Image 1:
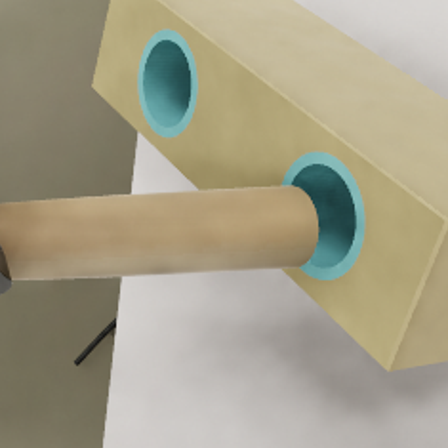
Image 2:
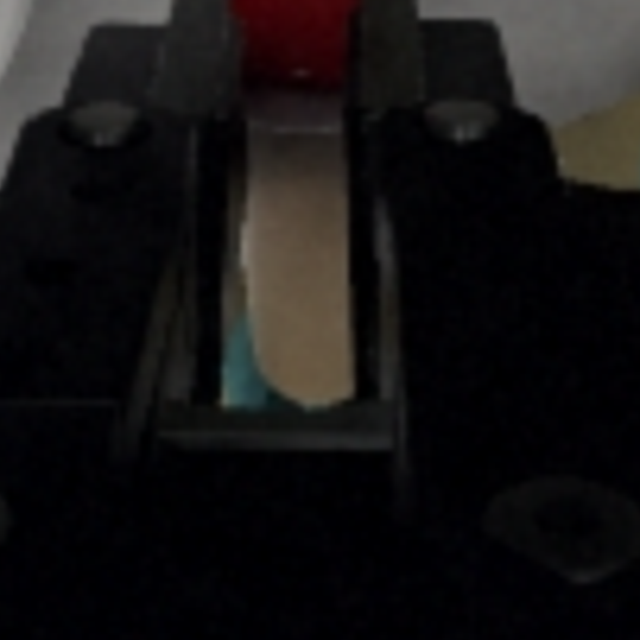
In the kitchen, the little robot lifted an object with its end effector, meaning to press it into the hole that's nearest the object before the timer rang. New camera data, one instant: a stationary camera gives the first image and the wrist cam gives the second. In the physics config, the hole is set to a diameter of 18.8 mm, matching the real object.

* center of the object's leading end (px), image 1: (290, 226)
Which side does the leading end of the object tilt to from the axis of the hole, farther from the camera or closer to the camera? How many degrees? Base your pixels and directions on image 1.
1° farther
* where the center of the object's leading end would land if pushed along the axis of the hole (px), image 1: (316, 224)
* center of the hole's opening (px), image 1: (319, 216)
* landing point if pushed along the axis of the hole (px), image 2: (320, 353)
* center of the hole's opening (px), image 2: (325, 368)
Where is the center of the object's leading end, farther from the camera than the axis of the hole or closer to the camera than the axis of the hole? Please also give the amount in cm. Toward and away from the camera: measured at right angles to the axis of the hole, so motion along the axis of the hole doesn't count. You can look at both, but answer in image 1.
0.12 cm farther
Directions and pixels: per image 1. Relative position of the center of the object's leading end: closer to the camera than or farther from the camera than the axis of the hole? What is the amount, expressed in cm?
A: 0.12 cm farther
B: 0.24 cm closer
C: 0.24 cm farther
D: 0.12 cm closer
A
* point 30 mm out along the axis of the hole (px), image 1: (177, 231)
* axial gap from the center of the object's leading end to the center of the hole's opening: 0.56 cm
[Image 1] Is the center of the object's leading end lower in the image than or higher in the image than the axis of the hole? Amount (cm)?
0.14 cm lower
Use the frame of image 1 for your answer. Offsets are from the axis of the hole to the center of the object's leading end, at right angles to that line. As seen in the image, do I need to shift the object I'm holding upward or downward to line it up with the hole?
upward
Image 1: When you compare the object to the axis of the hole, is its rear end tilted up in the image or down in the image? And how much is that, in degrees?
3° up
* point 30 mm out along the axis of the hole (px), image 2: (310, 272)
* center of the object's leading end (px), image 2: (317, 336)
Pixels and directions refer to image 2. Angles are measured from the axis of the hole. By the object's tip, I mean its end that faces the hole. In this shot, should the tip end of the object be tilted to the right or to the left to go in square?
It should be tilted to the right.
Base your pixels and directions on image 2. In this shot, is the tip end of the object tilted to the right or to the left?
It's tilted to the left.
